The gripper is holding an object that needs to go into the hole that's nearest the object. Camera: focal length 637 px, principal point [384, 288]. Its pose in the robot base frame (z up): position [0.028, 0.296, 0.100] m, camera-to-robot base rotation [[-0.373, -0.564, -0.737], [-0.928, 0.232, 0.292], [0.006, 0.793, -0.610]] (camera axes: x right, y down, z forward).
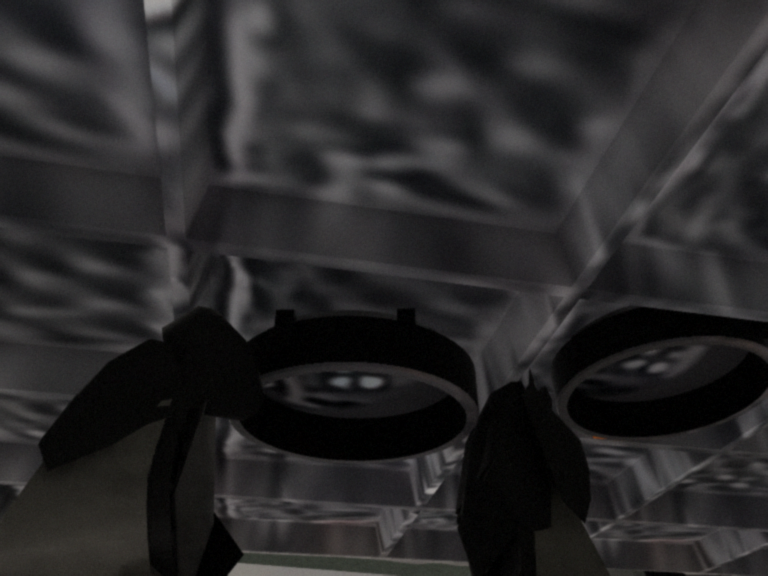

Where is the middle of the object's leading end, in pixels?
[354, 365]
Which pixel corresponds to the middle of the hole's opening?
[357, 357]
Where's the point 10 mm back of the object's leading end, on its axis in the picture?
[353, 412]
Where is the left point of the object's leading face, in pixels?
[243, 362]
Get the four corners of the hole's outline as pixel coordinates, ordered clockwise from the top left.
[185, 249], [565, 296], [470, 427], [195, 404]
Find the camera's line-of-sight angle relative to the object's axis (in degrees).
63°
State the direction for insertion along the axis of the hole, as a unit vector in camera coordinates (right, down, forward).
[-0.01, -0.79, 0.61]
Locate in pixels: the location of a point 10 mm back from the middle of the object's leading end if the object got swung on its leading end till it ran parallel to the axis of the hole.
[353, 411]
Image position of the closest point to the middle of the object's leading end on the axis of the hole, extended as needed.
[357, 372]
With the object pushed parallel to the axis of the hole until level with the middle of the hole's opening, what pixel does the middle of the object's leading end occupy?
[355, 350]
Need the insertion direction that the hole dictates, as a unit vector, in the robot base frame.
[0.00, 0.00, -1.00]
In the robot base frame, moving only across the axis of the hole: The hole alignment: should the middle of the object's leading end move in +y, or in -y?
+y
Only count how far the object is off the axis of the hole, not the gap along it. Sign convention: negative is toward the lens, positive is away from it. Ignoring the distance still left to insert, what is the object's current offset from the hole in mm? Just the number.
-2.7
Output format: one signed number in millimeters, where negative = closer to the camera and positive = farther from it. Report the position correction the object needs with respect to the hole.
2.7
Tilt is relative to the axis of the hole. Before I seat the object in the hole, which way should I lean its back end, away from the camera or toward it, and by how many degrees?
Toward the camera, by 3 degrees.
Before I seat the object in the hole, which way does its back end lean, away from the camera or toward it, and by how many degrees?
Away from the camera, by 3 degrees.
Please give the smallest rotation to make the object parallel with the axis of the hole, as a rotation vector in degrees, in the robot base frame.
[2, 3, 0]
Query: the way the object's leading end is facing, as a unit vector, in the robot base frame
[0.05, -0.03, -1.00]
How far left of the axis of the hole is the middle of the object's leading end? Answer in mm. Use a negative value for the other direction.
0.5
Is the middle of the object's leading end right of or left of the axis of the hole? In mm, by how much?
left, 0.5 mm
